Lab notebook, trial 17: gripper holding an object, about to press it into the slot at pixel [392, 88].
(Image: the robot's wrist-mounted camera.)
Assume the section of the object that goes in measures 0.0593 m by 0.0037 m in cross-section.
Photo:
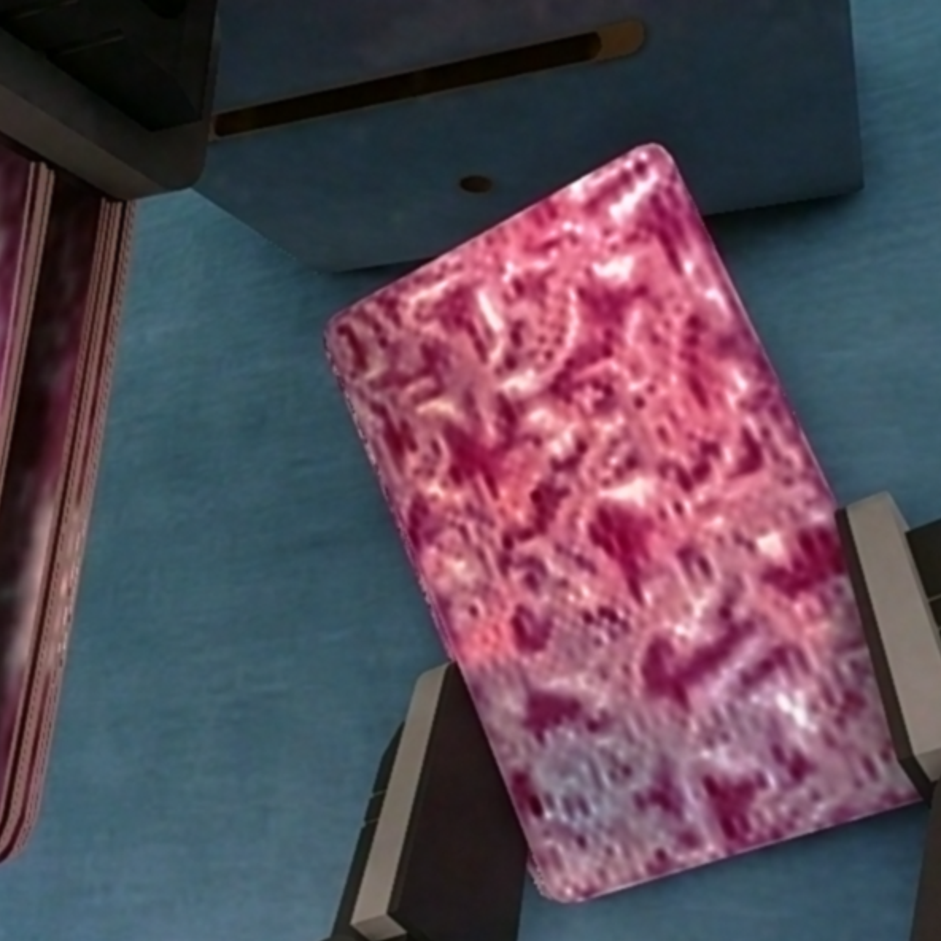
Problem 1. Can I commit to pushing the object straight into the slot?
No. Swing the object's tail end 24 degrees left and 7 degrees to the near side, pivoting on its leading end. Twist it 5 degrees clockwise, as seen from its tail end. Move the object 12.5 mm left and 5.2 mm to the near side. Then slide it straight in.
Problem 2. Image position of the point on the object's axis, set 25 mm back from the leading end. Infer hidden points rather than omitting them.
x=547, y=403
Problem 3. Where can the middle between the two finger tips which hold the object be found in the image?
x=671, y=644
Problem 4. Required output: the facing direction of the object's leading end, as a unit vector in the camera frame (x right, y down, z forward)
[-0.40, -0.91, 0.13]
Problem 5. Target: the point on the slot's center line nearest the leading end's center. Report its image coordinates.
x=383, y=216
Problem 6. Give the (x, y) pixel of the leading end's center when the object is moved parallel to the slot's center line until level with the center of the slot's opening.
x=479, y=116
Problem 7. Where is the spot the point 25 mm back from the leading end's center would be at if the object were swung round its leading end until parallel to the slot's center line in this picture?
x=471, y=413
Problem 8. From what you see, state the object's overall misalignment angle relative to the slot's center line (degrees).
25
